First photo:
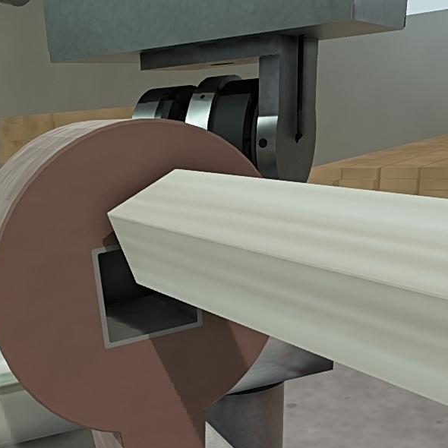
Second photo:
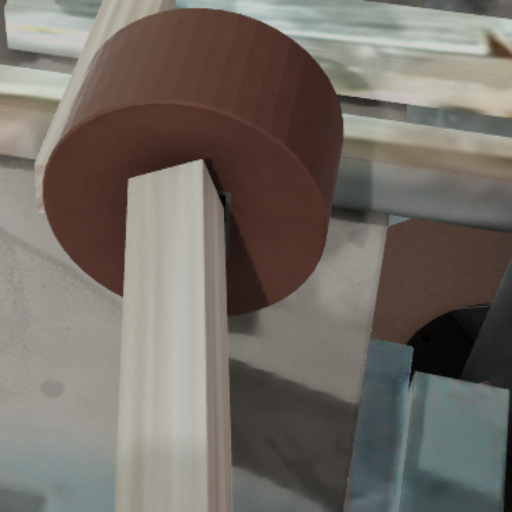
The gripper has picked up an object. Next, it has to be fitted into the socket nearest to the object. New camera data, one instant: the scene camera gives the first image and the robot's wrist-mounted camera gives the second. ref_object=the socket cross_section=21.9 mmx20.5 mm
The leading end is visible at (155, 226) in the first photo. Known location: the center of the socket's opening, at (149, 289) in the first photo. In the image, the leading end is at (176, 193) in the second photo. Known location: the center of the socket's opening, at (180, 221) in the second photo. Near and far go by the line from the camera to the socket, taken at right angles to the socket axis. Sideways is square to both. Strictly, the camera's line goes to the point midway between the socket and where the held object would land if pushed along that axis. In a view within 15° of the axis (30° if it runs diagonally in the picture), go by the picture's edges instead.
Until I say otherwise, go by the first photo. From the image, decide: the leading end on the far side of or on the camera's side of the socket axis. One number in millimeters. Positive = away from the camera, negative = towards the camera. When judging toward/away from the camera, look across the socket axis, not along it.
-8.2
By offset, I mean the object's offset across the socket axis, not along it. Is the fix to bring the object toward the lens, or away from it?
Away from the lens, 8.2 mm.
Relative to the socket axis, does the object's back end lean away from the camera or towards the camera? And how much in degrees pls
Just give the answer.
10.7 deg away
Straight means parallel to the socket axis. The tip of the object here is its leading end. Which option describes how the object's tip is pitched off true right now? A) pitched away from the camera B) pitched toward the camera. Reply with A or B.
B
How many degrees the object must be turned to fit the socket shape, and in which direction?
18.3° clockwise
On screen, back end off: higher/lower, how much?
Higher, 4.7°
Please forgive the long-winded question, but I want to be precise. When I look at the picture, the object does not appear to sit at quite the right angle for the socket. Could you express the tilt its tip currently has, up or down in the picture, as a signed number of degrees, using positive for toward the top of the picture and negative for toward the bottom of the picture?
-4.7°
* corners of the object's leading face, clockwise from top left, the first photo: (105, 212), (175, 168), (200, 239), (136, 283)
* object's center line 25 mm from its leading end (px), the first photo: (236, 246)
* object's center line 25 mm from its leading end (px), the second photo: (176, 274)
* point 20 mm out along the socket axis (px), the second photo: (163, 279)
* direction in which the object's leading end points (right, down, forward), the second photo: [0.04, -0.82, 0.57]
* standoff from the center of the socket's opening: 6.4 mm
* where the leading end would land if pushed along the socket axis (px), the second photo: (182, 175)
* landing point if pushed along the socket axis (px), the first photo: (144, 222)
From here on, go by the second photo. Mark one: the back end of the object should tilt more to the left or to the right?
left
